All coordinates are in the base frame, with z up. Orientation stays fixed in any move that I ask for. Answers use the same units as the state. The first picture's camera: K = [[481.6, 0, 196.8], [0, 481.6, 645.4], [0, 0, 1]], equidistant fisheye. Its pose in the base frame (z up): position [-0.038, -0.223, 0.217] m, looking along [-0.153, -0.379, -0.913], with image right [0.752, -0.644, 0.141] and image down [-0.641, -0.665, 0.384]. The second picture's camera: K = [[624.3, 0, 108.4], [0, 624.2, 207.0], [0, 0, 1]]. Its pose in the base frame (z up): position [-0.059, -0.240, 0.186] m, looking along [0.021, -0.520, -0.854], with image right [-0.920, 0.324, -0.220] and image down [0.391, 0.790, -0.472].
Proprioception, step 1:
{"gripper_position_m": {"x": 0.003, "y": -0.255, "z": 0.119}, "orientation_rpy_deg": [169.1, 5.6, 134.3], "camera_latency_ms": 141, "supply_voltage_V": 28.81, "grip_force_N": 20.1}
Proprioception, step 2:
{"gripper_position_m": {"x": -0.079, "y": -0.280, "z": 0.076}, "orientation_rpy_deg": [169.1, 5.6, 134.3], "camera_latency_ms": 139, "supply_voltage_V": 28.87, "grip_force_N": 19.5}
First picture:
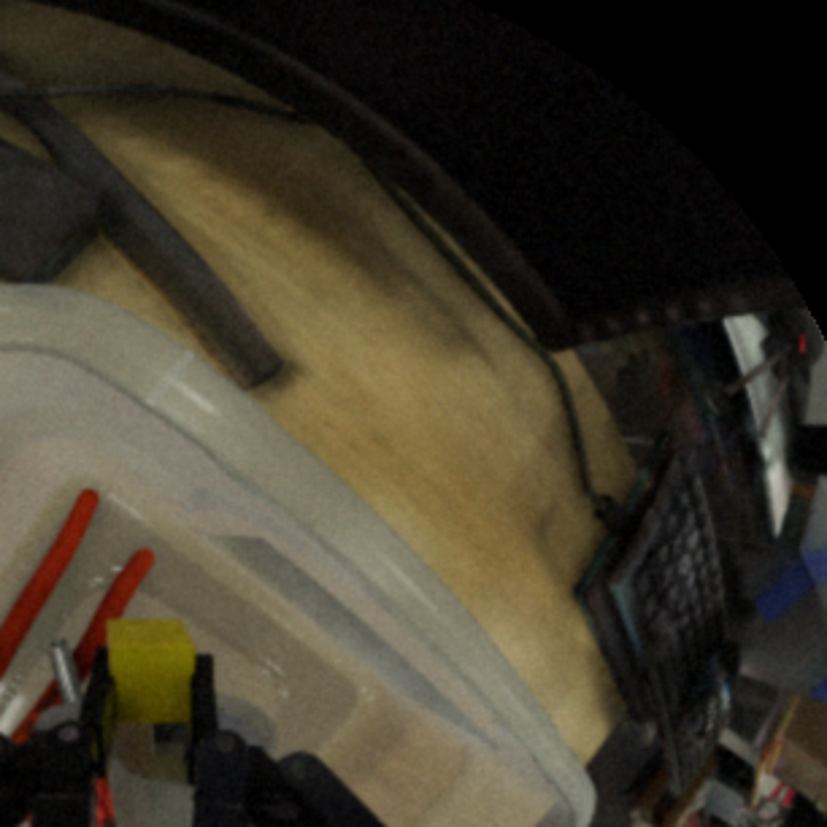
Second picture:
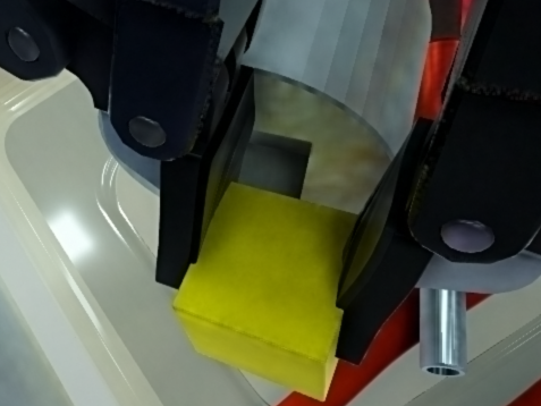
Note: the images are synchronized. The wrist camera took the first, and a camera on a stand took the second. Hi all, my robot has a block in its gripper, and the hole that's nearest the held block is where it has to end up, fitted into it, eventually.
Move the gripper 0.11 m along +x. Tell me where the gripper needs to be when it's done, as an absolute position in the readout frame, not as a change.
{"x": 0.031, "y": -0.280, "z": 0.076}

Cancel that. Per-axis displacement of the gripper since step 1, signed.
{"x": -0.082, "y": -0.025, "z": -0.043}
